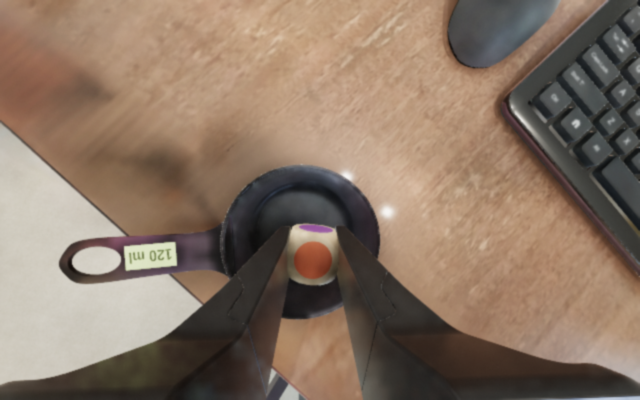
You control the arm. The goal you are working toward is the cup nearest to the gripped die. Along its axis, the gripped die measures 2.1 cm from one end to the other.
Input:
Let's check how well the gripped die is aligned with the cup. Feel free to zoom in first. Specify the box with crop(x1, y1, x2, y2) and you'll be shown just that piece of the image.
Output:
crop(190, 110, 460, 380)
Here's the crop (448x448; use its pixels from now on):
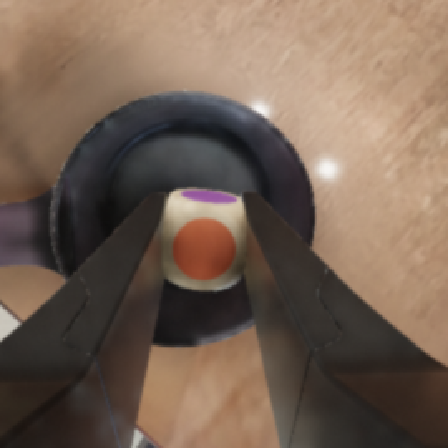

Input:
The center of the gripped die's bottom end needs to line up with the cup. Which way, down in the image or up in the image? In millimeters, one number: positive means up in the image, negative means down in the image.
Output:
0
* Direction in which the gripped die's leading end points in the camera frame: [-0.03, -0.07, 1.00]
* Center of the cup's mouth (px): (187, 219)

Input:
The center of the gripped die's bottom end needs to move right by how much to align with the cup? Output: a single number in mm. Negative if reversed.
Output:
-5

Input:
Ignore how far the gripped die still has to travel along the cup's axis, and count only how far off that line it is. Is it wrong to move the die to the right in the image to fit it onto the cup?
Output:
Yes
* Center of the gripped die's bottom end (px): (204, 224)
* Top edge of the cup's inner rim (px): (187, 92)

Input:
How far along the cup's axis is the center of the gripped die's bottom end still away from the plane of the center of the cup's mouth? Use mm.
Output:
Hard to tell from nearly end-on: about 6 to 19 mm. A side view would help.
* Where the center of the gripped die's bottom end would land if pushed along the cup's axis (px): (202, 218)
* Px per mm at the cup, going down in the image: 3.2
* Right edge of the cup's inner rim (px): (310, 217)

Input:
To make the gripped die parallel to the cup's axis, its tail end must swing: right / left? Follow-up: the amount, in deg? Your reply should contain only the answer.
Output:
Right, 3 degrees

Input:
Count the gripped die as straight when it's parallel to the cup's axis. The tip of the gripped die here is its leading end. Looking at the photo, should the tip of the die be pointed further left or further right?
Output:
It should be pointed further left.
